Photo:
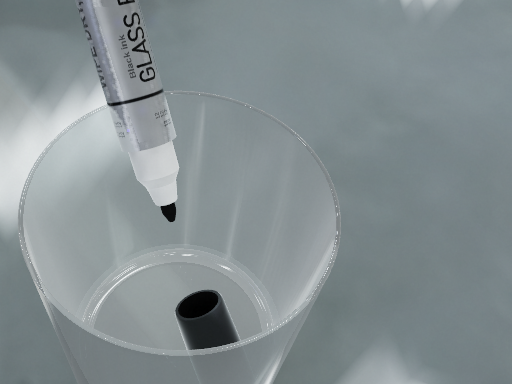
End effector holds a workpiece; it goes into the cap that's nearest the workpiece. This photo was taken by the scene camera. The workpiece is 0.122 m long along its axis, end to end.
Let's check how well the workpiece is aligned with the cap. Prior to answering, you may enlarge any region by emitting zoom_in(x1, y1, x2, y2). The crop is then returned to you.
zoom_in(80, 100, 330, 350)
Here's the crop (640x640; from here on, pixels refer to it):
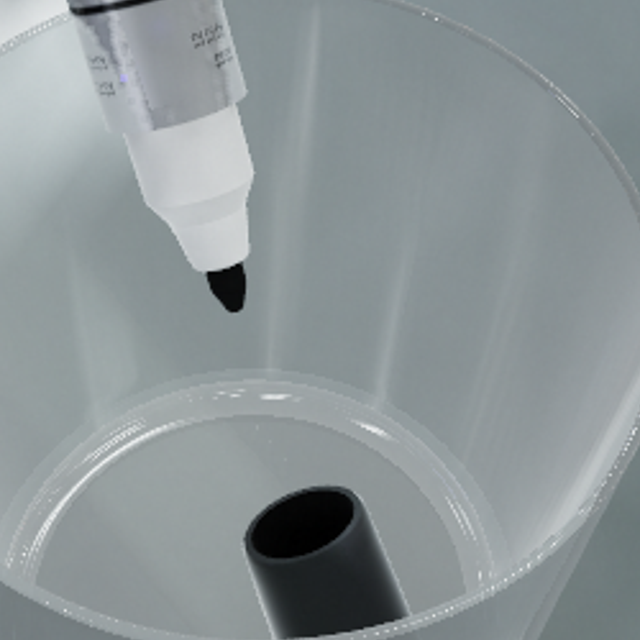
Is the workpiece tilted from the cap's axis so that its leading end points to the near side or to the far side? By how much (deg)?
Near side, 6°
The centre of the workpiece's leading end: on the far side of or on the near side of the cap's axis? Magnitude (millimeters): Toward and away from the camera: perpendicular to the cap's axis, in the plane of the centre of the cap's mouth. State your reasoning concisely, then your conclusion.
Leading end at (236, 311), cap at (302, 523)
Gap along the axis ≈ 31.5 mm
Pushed straight in, it lands at (319, 529)
Its miss has a component of 12.6 px to the near side
Scale that way ≈ 4.43 px/mm
Offset = 12.6 / 4.43 = 2.8 mm
Answer: Near side, 2.8 mm
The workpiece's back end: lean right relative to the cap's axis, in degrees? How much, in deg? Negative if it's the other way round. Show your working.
Leading end at (236, 311)
30 mm back along its center line: (162, 59)
If it were straight, that would be at (144, 70)
The difference has a component of 20.5 px right
At about 9.43 px/mm, that's 20.5 / 9.43 = 2.2 mm
Its back end leans asin(2.2 / 30) = 4° that way, so its leading end points left
Answer: +4
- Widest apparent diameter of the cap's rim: 109 px
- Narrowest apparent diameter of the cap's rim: 58 px
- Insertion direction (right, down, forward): [0.27, 0.87, 0.41]
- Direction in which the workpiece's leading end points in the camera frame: [0.22, 0.92, 0.31]
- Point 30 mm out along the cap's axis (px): (223, 318)
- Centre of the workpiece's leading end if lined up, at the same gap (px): (219, 307)
